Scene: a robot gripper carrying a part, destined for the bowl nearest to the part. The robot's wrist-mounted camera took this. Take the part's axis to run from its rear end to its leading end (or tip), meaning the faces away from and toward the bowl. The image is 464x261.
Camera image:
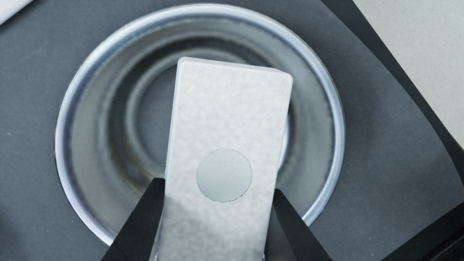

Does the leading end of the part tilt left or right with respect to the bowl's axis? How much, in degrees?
Left, 3°
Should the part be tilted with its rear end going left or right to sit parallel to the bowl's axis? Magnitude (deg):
Left, 3°
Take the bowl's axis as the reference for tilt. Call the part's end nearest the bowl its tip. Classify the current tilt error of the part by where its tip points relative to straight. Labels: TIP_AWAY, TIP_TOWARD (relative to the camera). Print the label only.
TIP_AWAY
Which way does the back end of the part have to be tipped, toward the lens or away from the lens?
Away from the lens
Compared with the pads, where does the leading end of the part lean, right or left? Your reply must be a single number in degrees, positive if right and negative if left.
0
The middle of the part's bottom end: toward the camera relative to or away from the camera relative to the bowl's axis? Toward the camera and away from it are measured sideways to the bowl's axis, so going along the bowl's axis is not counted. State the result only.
Toward
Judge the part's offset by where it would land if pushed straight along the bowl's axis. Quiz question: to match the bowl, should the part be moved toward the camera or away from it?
Away from it
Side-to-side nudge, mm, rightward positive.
-3.9 mm
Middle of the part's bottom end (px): (216, 157)
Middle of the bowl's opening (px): (206, 154)
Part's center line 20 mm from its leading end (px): (222, 175)
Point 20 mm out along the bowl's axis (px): (208, 172)
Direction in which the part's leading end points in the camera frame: [-0.14, -0.22, 0.97]
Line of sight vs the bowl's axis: 22°
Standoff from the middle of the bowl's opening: 34.0 mm
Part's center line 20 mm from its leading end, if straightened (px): (220, 180)
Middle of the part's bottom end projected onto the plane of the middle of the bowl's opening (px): (210, 128)
